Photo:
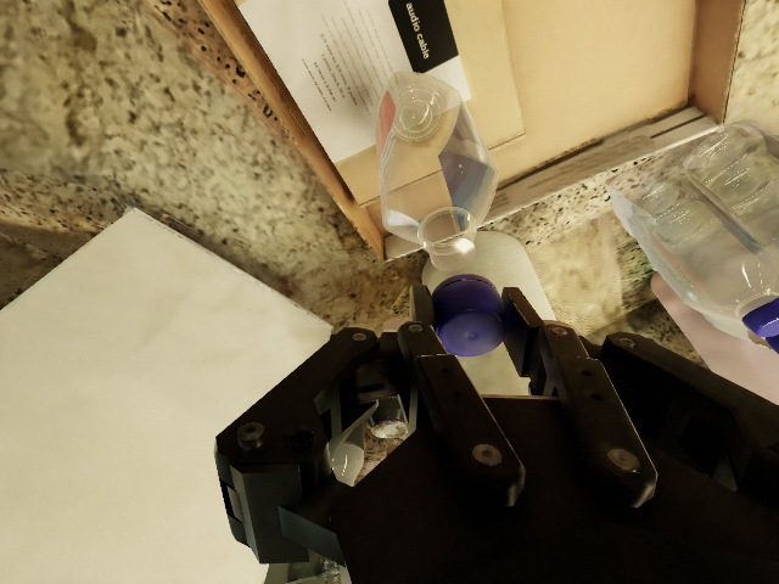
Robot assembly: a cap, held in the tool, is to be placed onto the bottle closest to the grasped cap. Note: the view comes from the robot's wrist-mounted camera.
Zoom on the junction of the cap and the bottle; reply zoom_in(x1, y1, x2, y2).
zoom_in(390, 190, 560, 360)
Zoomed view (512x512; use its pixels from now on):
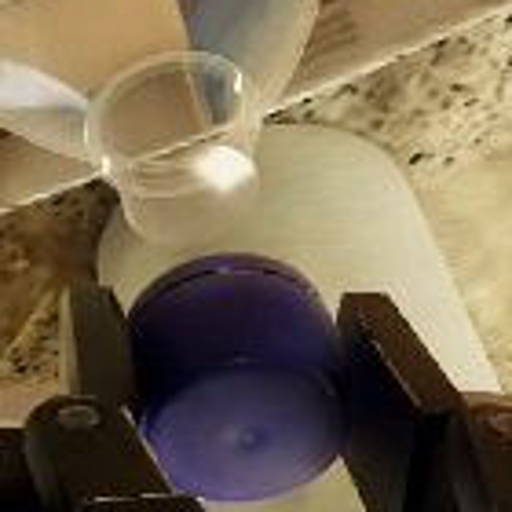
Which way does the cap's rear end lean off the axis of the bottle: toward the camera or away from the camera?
toward
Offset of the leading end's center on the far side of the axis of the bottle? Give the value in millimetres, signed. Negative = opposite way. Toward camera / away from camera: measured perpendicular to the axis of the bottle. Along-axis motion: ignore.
-3
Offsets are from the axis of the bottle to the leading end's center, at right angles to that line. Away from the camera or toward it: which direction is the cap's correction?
Away from the camera.
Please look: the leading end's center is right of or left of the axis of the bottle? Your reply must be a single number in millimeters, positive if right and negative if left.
0
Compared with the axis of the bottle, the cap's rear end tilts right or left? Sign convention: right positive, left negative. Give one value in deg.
-2.1
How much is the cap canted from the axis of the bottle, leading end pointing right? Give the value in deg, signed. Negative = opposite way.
+2.1
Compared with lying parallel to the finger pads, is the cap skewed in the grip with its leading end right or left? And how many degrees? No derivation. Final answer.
left, 0.8 degrees
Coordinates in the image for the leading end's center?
(223, 329)
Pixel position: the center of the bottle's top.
(190, 197)
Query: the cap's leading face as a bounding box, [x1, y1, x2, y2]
[121, 248, 326, 401]
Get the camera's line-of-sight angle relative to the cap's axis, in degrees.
42.3 degrees
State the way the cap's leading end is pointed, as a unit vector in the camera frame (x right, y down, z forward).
[0.01, -0.65, 0.76]
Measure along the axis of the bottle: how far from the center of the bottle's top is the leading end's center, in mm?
33 mm
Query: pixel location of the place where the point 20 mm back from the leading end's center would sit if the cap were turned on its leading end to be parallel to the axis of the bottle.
(252, 439)
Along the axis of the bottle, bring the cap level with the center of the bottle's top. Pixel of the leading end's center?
(184, 183)
